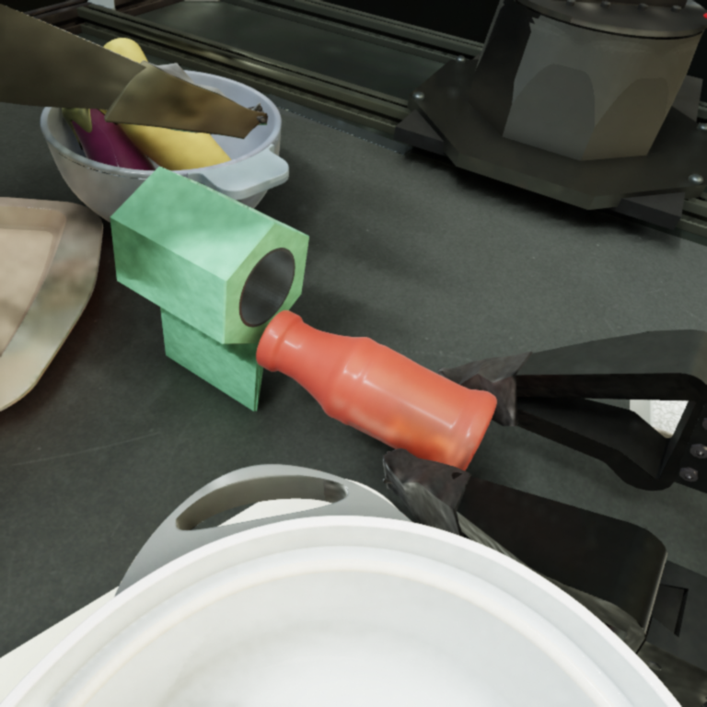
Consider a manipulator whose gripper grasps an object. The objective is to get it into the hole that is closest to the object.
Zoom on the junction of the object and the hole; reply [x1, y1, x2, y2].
[120, 140, 490, 510]
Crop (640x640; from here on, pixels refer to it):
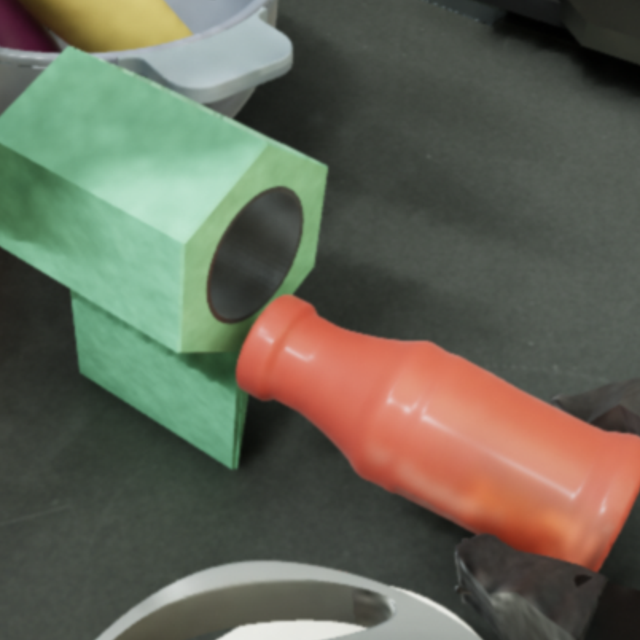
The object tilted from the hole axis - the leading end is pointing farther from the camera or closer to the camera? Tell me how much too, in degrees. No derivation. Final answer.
8 degrees closer
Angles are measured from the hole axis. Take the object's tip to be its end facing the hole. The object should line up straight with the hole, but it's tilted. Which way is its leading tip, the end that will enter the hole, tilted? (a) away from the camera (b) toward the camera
b
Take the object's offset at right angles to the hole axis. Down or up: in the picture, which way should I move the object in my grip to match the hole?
up
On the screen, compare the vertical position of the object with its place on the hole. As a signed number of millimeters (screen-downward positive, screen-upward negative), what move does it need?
-13.9 mm
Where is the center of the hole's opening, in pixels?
(257, 256)
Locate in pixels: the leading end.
(262, 340)
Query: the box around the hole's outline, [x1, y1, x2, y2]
[210, 192, 299, 318]
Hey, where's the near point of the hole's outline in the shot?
(225, 236)
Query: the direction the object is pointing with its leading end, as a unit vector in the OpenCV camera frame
[-0.88, -0.45, 0.19]
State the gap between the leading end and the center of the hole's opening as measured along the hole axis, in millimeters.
8.8
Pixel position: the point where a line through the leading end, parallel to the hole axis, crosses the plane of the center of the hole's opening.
(228, 320)
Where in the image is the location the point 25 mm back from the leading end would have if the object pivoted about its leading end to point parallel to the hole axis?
(366, 399)
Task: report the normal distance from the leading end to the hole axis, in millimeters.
14.1
